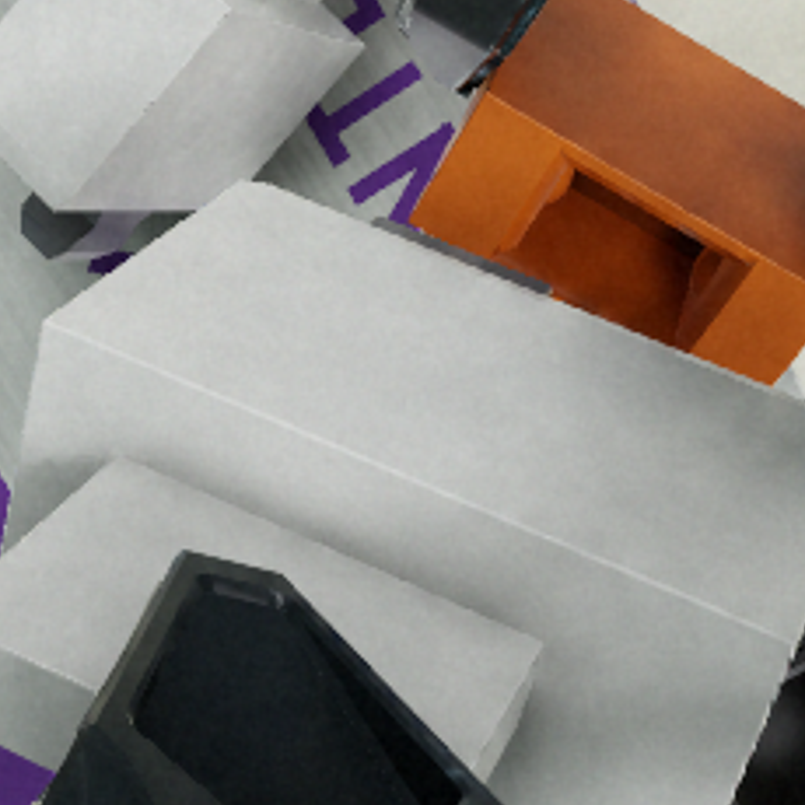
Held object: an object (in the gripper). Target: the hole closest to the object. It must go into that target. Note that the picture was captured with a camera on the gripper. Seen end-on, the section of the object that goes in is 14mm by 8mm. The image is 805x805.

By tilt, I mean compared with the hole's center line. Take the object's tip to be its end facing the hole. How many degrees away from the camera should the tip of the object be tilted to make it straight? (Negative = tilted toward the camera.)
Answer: -7.7°
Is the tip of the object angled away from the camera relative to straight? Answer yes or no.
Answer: yes
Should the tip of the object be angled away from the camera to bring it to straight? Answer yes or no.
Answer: no
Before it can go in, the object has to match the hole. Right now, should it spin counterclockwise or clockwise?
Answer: clockwise
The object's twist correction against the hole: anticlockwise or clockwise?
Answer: The twist correction is clockwise.
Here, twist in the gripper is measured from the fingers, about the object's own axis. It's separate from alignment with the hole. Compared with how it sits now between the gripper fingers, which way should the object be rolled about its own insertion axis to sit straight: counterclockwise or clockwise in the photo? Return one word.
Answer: clockwise
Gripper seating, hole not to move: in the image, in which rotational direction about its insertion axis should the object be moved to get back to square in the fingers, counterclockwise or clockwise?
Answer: Clockwise
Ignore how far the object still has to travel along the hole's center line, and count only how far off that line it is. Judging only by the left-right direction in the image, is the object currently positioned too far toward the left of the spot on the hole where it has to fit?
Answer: Yes
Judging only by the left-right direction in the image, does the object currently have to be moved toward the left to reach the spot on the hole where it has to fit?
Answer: No
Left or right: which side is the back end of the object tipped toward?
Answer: Left
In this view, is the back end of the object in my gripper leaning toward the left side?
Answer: Yes
